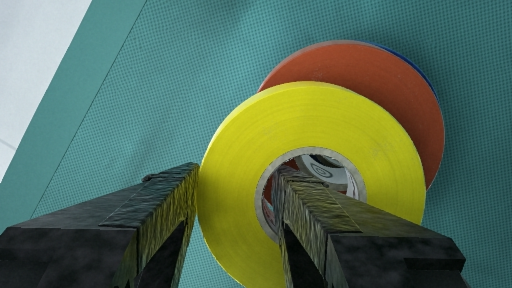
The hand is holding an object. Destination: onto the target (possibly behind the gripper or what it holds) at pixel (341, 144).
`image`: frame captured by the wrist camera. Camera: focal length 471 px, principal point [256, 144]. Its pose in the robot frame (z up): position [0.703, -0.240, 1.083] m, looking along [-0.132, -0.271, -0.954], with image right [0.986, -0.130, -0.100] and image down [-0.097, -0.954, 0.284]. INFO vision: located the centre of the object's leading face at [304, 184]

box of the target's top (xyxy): [243, 43, 445, 235]
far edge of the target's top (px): [350, 235]
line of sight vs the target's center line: 17°
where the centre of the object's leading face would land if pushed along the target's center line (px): [304, 176]
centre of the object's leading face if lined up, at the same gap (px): [343, 151]

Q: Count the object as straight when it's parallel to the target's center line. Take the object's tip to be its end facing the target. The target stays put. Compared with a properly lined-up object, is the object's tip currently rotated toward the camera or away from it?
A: The tip is rotated 4° away from the camera.

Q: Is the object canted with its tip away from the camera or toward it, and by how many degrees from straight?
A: Tip away from the camera, 4°

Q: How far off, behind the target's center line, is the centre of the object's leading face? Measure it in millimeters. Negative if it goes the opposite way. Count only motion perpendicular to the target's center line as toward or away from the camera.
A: 11.3

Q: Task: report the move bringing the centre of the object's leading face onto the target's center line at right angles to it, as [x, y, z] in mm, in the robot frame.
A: [15.1, 11.5, 0.0]

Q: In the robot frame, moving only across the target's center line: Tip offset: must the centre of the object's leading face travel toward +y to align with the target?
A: yes

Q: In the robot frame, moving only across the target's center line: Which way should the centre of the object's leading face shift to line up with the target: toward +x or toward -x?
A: +x

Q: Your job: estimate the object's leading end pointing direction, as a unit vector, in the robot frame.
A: [-0.11, -0.07, -0.99]

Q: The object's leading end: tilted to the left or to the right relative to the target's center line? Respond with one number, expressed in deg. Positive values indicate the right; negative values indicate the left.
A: -6
